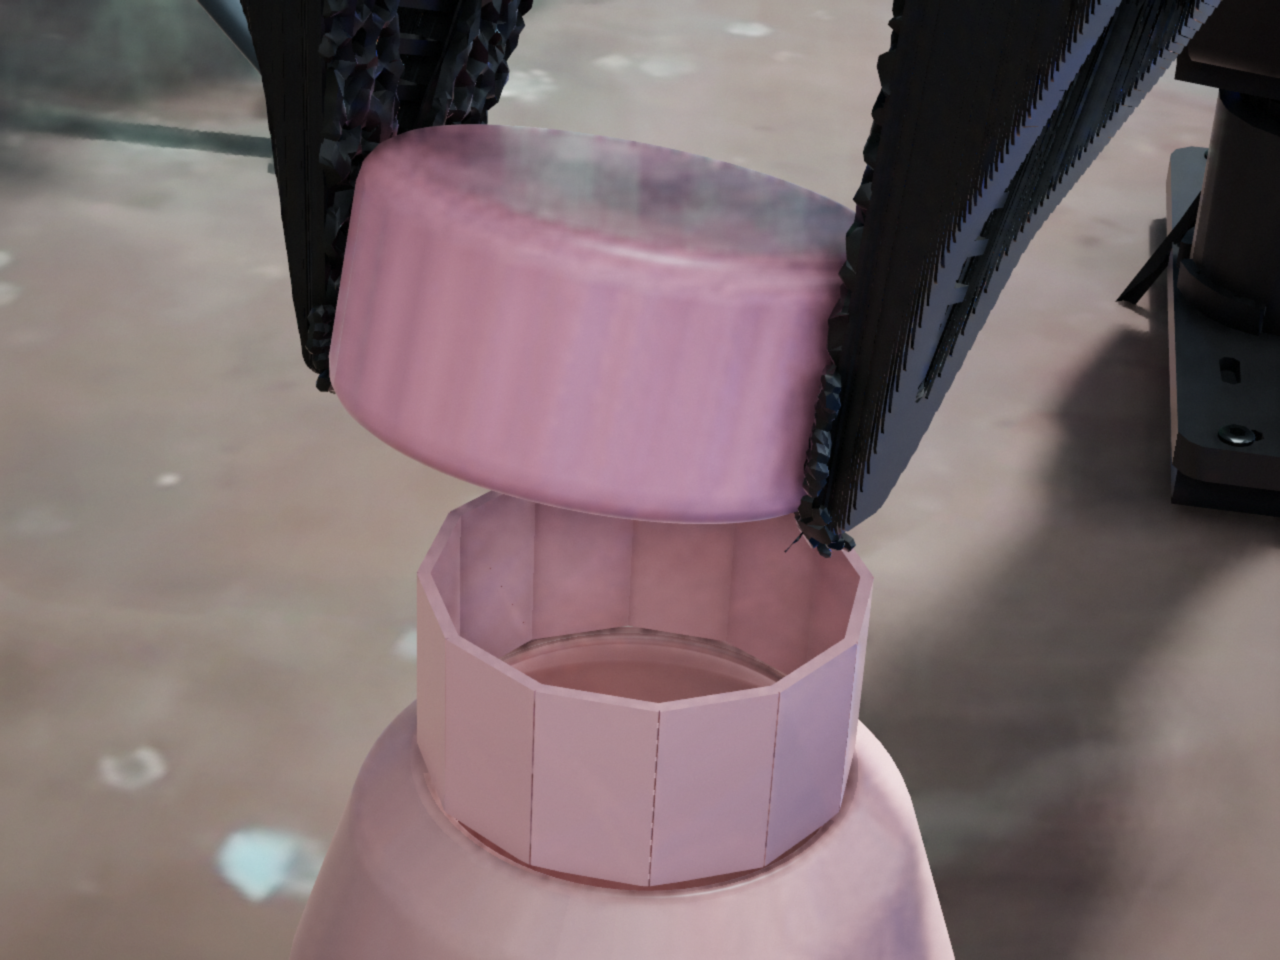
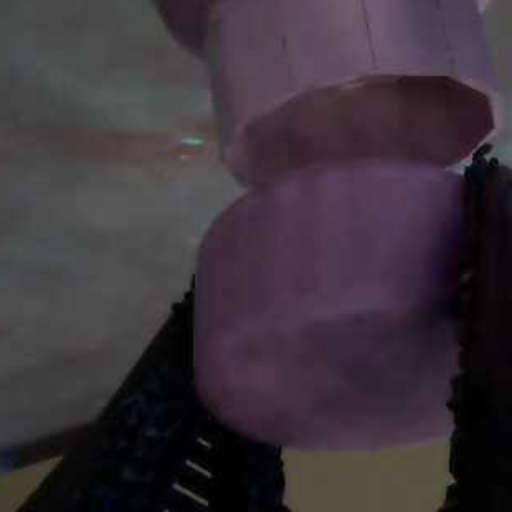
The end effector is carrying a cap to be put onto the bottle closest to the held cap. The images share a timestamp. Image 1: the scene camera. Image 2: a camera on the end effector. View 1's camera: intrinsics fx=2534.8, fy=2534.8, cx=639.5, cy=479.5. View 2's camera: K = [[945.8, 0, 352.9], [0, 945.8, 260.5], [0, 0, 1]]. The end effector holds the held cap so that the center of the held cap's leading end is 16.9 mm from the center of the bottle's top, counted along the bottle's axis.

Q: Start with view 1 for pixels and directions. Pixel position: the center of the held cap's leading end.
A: [588, 433]

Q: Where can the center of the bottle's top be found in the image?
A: [646, 574]

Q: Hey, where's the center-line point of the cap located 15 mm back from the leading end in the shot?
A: [615, 292]

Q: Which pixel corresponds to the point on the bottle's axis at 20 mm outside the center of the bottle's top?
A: [655, 408]

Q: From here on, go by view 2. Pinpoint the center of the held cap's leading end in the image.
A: [358, 252]

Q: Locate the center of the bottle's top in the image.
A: [363, 143]

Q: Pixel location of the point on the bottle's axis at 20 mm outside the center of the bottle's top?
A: [385, 255]

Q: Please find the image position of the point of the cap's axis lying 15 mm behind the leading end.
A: [365, 331]

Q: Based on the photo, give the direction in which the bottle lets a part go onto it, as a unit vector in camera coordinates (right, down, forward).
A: [-0.17, -0.93, 0.31]

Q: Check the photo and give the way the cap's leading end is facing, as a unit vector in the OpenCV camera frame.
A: [-0.07, -0.84, 0.54]

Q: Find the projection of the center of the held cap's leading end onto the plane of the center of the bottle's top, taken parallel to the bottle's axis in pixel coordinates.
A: [341, 160]

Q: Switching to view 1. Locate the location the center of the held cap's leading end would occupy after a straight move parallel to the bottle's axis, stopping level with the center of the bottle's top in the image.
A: [583, 573]

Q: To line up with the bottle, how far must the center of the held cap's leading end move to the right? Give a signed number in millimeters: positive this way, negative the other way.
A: 6.6

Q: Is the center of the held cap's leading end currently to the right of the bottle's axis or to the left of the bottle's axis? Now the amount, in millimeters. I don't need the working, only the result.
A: left, 6.6 mm

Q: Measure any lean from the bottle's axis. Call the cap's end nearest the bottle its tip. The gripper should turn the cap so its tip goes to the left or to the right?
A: So the tip goes to the right.

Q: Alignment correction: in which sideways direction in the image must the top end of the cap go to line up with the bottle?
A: Left

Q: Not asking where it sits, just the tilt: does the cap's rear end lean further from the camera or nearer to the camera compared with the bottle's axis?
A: further

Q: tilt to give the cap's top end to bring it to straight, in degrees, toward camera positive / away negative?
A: +13°

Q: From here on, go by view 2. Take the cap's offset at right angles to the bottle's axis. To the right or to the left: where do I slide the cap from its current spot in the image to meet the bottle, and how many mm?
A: To the right, 4.2 mm

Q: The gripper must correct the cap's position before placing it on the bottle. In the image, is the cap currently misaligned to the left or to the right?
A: To the left

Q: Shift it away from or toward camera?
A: Toward

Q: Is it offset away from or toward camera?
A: Away
